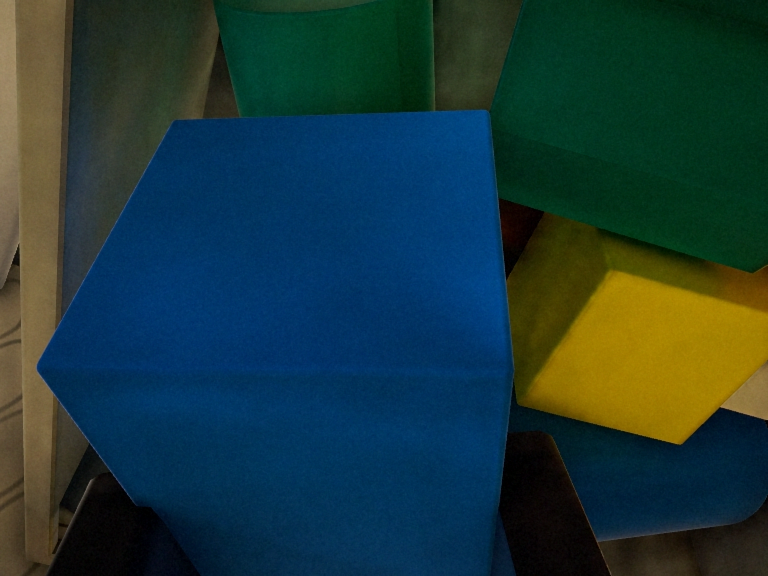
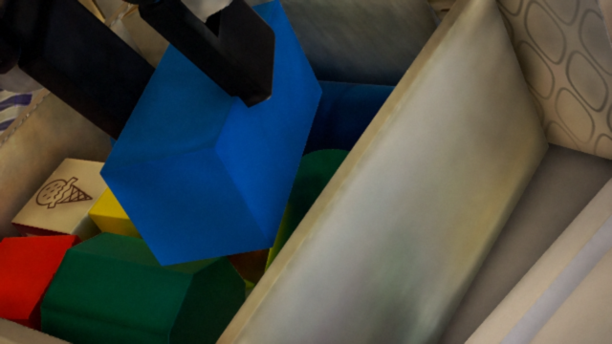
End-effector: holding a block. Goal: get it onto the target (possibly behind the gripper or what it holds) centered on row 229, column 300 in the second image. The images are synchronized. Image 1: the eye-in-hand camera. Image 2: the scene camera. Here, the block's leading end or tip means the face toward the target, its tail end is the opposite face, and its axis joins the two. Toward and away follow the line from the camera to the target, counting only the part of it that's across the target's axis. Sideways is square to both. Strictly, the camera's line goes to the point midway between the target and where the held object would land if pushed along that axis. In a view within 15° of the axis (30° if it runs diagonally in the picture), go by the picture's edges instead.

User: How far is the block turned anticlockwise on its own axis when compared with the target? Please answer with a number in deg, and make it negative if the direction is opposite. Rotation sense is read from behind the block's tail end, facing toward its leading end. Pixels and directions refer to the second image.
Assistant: -1
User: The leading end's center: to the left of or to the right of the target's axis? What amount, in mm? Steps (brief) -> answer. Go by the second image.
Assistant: Leading end at (247,173), target at (300,229)
Gap along the axis ≈ 20.6 mm
Pushed straight on, it lands at (283,228)
Its miss has a component of 14.5 px to the left
Scale that way ≈ 3.92 px/mm
Offset = 14.5 / 3.92 = 3.7 mm
So: Left, 3.7 mm
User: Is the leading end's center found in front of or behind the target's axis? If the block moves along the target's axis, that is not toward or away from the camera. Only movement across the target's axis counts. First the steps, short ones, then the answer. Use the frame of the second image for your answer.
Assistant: The second image: leading end at (247,173), target at (300,229)
The first image: leading end at (359,327), target at (335,223)
Let g be the gap along the axis, d the offset away from the second image's camera, and s the offset to the right in the second image
s ≈ -3.7 mm
In the second image it looks 18.4 mm out along the axis: 0.77 g + 0.63 d + 0.01 s = 18.4
In the first image it looks 5.4 mm across the axis (right is positive): 0.76 d - 0.65 s = 5.4
Solving: g = 20.7 mm, d = 3.9 mm
So: Behind
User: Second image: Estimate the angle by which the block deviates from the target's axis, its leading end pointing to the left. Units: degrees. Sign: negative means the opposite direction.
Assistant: 3
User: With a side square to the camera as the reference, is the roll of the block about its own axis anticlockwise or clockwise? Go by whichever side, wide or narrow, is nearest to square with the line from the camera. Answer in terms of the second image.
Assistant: Clockwise
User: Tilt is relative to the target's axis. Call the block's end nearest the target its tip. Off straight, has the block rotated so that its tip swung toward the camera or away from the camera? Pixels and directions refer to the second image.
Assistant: Toward the camera
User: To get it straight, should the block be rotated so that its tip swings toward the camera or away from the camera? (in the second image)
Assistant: Away from the camera
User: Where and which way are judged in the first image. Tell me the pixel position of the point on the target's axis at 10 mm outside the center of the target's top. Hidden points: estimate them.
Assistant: (326,265)
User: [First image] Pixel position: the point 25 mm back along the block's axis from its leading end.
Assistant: (335,526)
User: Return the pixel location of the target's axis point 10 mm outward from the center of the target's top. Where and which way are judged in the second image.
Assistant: (283,202)
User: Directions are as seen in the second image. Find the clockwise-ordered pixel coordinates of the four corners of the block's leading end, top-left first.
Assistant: (226,113), (323,91), (273,248), (160,267)
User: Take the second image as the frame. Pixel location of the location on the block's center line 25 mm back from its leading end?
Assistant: (202,93)
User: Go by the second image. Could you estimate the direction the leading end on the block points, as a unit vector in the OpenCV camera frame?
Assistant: [0.39, 0.75, 0.54]
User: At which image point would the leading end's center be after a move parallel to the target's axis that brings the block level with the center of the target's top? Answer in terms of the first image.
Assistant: (372,229)
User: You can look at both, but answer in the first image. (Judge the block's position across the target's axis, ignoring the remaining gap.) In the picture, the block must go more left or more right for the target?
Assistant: More left
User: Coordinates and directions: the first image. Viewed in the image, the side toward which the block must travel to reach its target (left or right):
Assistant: Left
